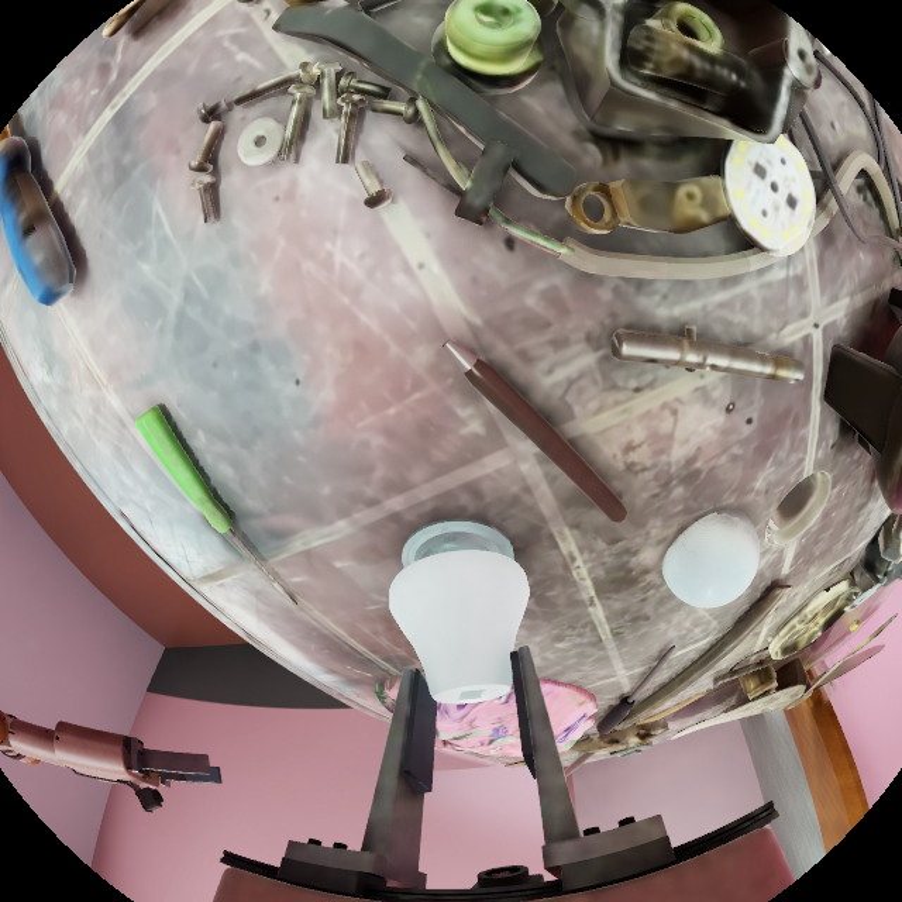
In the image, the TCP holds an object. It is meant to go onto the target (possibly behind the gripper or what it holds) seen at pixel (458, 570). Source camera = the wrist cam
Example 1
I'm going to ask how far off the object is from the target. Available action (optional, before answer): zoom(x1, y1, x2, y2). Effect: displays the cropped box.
zoom(350, 530, 560, 740)
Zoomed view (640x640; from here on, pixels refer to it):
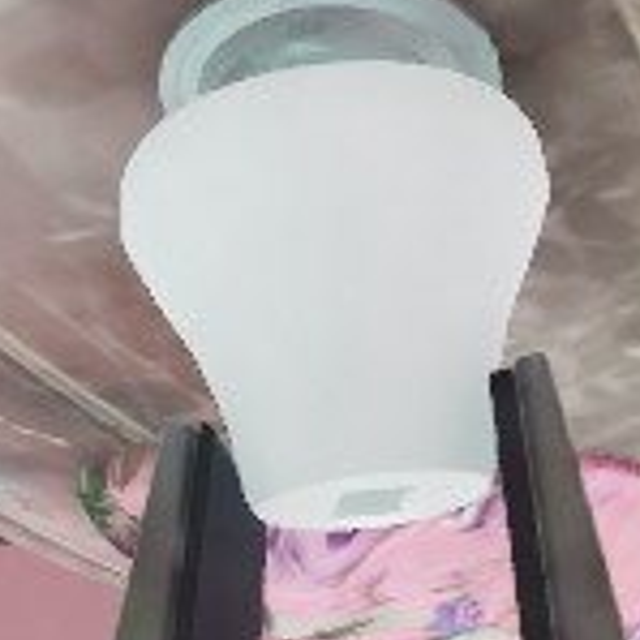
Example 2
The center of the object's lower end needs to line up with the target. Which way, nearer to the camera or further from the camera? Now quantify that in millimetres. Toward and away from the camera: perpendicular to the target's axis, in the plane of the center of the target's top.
0.0 mm
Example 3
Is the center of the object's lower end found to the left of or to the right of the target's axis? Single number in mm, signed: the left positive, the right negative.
0.0
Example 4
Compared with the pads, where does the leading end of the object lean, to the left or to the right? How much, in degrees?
0 degrees
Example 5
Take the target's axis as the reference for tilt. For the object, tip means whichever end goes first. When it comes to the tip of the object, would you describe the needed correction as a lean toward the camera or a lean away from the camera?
Away
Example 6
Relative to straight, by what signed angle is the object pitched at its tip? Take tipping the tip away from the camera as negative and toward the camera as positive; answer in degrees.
+7°
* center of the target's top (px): (330, 125)
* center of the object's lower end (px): (331, 178)
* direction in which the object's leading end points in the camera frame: [-0.10, -0.63, 0.77]
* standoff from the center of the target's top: 9.9 mm
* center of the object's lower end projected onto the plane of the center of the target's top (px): (331, 125)
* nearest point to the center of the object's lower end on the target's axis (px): (331, 178)
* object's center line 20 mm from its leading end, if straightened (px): (332, 300)
